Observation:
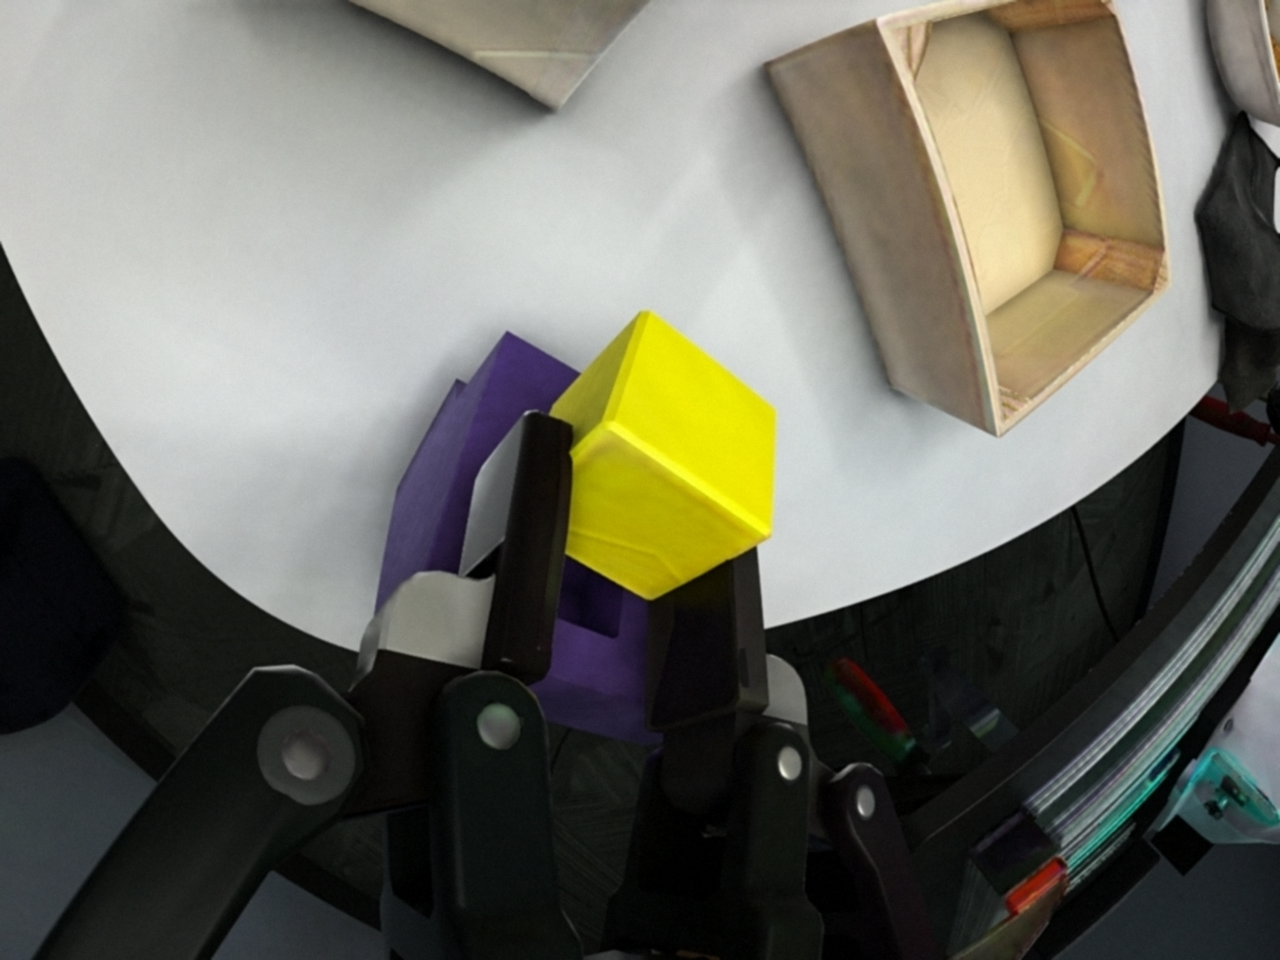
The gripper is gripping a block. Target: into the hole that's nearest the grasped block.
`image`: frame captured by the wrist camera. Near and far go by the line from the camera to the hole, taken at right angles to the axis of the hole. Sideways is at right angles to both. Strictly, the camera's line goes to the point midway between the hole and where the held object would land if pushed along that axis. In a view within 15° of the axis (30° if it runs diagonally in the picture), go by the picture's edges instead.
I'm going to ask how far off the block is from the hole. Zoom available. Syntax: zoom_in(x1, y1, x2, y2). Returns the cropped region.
zoom_in(360, 290, 800, 730)
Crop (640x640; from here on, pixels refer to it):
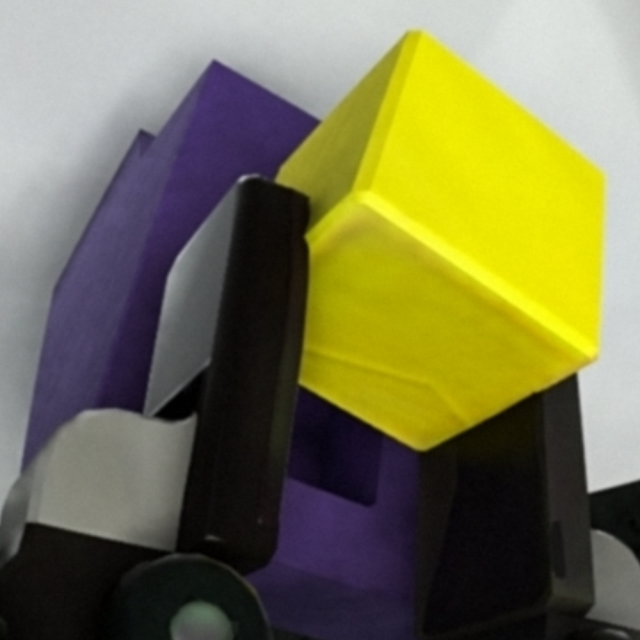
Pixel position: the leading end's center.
(346, 308)
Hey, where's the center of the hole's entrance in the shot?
(289, 372)
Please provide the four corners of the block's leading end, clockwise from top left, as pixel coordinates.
(277, 168), (456, 287), (421, 457), (206, 333)
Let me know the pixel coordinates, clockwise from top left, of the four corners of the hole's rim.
(209, 236), (395, 328), (375, 509), (157, 425)
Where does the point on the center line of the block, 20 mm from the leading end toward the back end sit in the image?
(448, 229)
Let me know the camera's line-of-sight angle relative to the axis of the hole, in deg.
39
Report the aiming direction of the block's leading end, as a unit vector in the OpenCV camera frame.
[-0.60, 0.45, 0.66]
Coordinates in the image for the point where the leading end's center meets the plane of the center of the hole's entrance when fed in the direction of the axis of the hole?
(289, 351)
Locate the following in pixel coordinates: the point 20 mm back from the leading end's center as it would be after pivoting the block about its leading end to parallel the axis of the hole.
(449, 230)
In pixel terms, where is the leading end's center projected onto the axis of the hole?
(347, 330)
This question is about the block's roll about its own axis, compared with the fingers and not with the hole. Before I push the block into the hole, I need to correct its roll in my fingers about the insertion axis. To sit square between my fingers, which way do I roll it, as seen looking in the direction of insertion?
Counterclockwise
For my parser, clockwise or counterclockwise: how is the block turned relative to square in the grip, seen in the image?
clockwise
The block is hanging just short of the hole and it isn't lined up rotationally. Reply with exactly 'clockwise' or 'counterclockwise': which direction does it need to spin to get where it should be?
counterclockwise
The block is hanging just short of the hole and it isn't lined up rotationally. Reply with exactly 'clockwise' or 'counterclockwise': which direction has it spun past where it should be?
clockwise
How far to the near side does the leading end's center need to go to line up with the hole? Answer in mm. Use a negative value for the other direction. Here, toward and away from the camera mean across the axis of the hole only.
2.1
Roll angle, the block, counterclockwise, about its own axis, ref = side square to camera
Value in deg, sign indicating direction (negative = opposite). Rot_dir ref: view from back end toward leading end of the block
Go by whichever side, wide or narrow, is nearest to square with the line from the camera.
27
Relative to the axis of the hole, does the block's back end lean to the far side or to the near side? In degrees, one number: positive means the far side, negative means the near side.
0
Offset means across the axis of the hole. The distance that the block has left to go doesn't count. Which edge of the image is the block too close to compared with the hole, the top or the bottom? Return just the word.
top
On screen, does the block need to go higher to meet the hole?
No
